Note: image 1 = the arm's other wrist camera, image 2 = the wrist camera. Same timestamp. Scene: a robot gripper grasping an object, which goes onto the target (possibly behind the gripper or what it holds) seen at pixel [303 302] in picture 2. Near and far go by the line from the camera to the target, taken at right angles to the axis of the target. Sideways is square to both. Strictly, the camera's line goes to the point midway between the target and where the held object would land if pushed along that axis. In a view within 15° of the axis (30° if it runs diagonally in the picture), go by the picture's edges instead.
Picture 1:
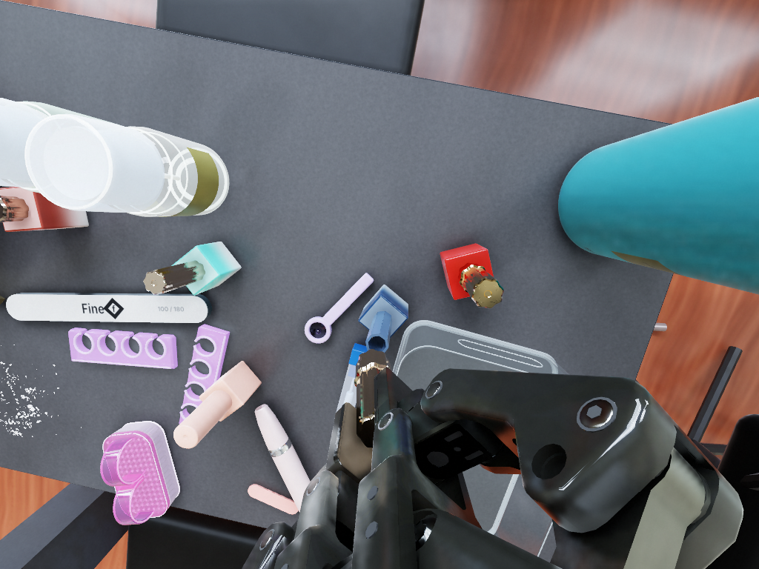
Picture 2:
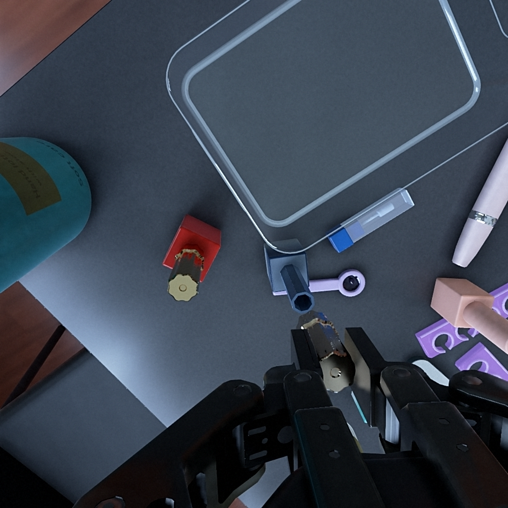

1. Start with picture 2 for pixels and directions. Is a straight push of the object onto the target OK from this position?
Not yet. Swing the object's rear end 9.0° away from the viewer, pivoting on its leading end. Then guide it straight on.
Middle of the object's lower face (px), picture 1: (372, 364)
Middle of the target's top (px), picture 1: (377, 344)
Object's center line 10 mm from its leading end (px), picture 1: (373, 374)
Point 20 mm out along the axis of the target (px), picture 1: (373, 357)
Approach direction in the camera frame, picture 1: [0.08, -0.19, 0.98]
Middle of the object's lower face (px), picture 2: (312, 326)
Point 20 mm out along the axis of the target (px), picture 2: (310, 318)
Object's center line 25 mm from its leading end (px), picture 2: (321, 345)
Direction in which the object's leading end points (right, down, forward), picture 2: [-0.01, -0.15, 0.99]
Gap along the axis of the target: 29 mm
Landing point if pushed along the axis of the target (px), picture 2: (302, 302)
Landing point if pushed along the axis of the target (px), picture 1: (377, 344)

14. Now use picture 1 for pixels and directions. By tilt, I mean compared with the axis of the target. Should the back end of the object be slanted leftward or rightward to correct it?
It should be slanted leftward.

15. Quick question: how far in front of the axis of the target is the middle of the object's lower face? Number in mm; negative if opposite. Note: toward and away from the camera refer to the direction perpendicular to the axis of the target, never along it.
0
